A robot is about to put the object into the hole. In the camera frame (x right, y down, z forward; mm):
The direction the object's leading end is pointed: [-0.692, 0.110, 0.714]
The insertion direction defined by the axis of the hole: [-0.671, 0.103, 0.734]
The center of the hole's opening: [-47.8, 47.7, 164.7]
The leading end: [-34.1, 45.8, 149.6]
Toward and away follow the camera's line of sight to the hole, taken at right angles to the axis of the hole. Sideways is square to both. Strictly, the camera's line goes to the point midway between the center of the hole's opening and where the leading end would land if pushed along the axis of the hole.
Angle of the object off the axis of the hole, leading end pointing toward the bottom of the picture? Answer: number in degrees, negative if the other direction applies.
1
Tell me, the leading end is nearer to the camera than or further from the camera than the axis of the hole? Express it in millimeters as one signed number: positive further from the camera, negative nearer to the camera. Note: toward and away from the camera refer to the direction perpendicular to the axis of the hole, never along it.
0
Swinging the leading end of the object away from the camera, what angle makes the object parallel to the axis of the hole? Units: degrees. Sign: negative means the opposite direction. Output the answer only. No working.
1
